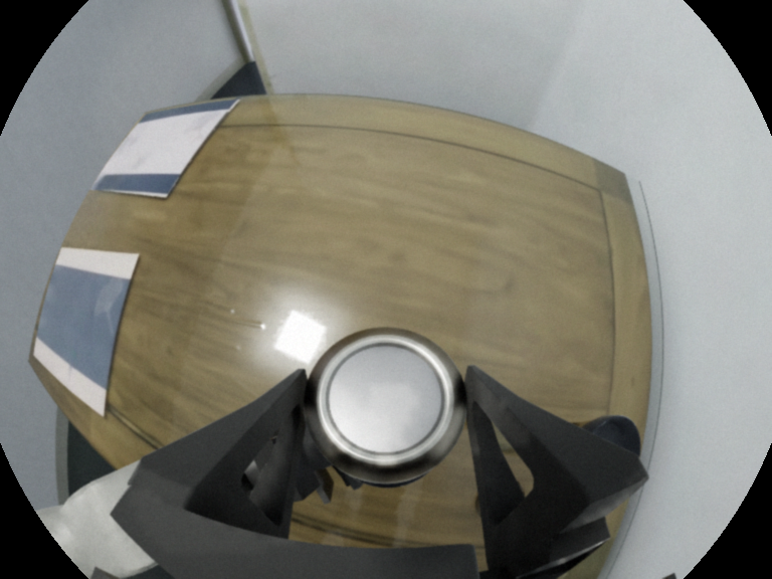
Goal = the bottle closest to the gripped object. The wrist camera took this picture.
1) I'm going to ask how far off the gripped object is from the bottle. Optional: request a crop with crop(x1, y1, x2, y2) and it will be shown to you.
crop(260, 270, 550, 560)
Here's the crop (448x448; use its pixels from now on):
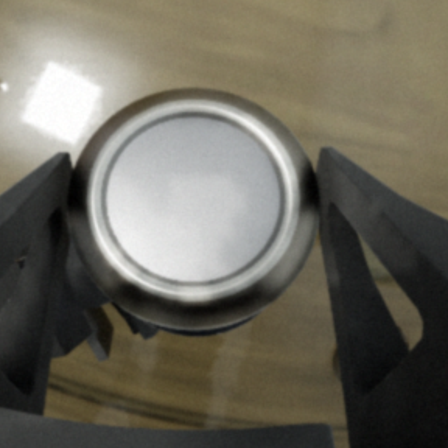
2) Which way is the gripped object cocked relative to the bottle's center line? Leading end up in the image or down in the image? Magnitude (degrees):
down, 17°
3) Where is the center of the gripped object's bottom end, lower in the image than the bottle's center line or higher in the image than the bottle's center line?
higher
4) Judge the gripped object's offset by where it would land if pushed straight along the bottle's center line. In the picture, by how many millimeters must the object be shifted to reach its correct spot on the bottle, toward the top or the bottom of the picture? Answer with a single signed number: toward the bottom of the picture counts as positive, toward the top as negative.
+16.3 mm
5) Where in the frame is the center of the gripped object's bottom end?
(193, 206)
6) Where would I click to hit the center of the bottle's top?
(196, 251)
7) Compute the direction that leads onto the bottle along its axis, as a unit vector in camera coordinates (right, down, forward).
[0.01, 0.32, 0.95]
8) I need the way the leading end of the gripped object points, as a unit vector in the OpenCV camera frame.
[0.00, 0.58, 0.82]
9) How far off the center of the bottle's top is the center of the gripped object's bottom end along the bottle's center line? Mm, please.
Can't tell exactly from nearly end-on: about 21 to 36 mm. A look from the side would settle it.
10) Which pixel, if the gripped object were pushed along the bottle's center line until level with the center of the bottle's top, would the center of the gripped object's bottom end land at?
(194, 201)
